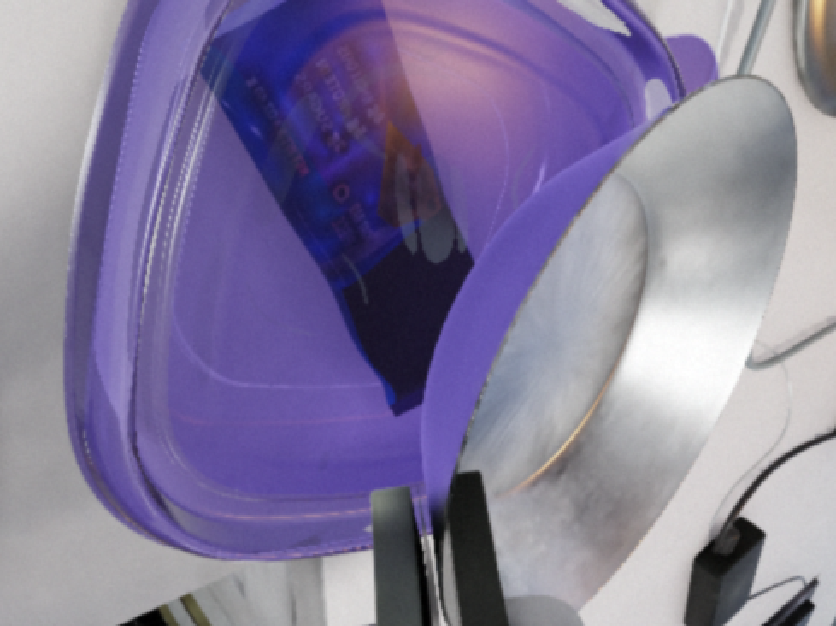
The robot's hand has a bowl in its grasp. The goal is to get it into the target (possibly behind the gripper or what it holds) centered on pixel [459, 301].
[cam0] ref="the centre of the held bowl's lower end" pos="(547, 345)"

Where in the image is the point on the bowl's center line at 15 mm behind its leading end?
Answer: (598, 371)
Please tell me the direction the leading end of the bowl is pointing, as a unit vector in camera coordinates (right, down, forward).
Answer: [-0.77, -0.44, 0.46]
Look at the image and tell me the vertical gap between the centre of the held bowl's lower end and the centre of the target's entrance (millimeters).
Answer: 28.7
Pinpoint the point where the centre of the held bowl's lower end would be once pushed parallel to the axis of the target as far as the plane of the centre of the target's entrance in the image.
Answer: (473, 297)
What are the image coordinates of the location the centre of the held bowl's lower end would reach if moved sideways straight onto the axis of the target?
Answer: (533, 350)
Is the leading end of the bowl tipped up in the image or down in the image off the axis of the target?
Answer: Down
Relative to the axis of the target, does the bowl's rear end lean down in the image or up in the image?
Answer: Up
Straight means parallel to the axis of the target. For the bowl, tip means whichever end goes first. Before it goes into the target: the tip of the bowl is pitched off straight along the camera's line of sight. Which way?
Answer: Toward the lens
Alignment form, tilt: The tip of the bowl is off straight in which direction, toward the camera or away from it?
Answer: The tip is off straight by 8° toward the camera.
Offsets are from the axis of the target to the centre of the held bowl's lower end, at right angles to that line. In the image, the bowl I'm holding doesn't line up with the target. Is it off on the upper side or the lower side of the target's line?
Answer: upper
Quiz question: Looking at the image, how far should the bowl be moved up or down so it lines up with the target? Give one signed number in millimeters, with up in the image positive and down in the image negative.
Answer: -2.8 mm
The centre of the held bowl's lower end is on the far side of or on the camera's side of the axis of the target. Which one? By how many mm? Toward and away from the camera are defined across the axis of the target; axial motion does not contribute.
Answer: 3.7 mm to the far side
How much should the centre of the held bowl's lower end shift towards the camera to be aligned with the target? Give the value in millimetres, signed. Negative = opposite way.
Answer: 3.7
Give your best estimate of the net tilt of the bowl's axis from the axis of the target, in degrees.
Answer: 9
